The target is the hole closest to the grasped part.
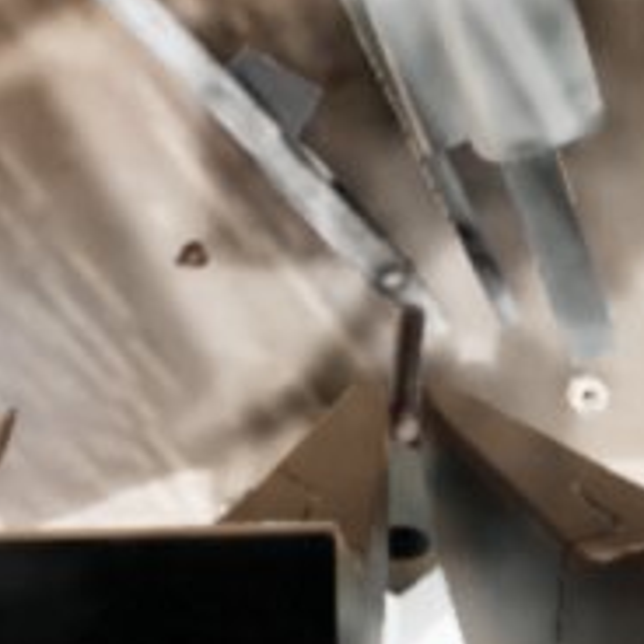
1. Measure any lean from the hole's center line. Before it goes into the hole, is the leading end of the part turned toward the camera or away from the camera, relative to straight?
away

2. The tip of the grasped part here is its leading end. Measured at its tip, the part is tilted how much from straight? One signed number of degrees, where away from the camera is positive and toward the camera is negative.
+14°

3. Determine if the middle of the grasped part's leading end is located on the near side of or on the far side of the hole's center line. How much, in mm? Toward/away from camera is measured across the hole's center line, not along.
Near side, 2 mm

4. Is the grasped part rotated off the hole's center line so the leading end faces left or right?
Left

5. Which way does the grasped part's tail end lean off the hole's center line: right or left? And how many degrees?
Right, 4°
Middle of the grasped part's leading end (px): x=398, y=429
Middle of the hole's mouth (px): x=399, y=542
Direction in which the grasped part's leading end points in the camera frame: [-0.04, 0.86, 0.51]
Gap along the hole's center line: 20 mm
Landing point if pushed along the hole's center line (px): x=397, y=549
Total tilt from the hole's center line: 15°
